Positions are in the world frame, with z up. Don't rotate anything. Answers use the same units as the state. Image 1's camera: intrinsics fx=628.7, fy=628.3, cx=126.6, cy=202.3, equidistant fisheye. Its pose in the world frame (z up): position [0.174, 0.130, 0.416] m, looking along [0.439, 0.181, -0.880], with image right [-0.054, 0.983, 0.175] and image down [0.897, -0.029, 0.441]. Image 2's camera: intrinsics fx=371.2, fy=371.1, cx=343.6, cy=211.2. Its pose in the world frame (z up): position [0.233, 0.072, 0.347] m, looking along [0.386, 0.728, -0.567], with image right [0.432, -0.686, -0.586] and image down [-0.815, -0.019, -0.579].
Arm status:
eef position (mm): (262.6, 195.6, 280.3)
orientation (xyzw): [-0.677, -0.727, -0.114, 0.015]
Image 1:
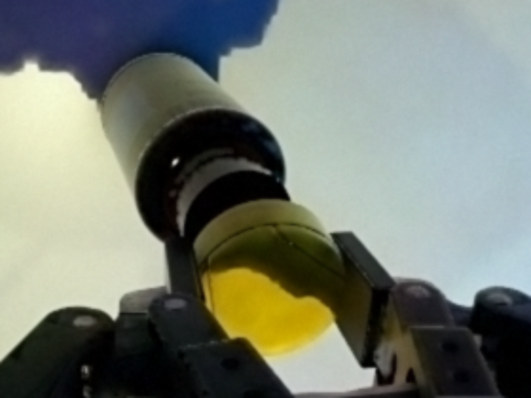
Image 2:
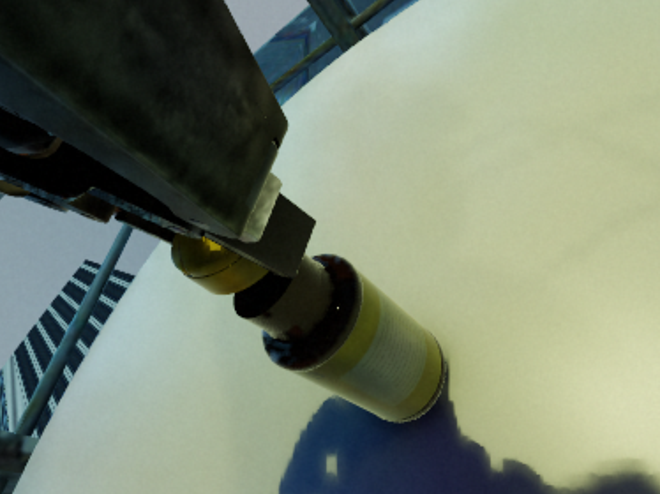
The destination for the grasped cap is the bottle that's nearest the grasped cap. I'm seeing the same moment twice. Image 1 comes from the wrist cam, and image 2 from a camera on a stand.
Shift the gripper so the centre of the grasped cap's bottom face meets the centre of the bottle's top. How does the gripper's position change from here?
(-5.7, -2.9, -11.8)

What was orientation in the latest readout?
[-0.677, -0.727, -0.114, 0.015]
